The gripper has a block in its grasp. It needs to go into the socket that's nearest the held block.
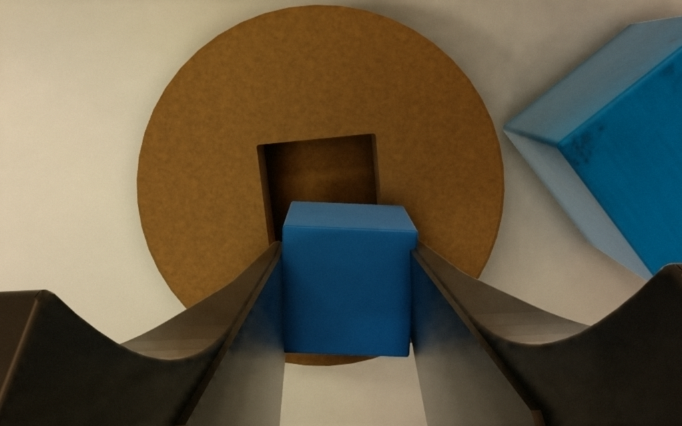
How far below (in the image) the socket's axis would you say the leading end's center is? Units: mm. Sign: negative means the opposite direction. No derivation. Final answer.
16

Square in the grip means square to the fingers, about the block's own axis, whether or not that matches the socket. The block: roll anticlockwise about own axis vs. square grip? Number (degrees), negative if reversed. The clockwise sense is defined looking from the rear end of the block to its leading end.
-5

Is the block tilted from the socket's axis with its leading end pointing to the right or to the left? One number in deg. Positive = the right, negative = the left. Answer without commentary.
1

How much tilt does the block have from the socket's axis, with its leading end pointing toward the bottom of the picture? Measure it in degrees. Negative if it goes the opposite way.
1

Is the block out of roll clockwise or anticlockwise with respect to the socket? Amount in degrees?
8 deg clockwise

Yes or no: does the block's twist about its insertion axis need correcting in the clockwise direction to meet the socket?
No

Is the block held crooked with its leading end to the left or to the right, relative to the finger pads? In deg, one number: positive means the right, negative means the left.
0
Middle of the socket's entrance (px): (322, 197)
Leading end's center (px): (344, 257)
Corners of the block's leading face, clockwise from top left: (291, 200), (403, 205), (396, 312), (287, 308)
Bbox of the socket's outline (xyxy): [256, 133, 385, 259]
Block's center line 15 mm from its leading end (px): (346, 274)

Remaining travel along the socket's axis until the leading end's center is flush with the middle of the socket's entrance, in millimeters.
Can't tell exactly when looking along the axis: about 0 to 5 mm. A look from the side would settle it.
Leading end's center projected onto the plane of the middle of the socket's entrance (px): (344, 257)
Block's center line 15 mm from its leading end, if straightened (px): (347, 275)
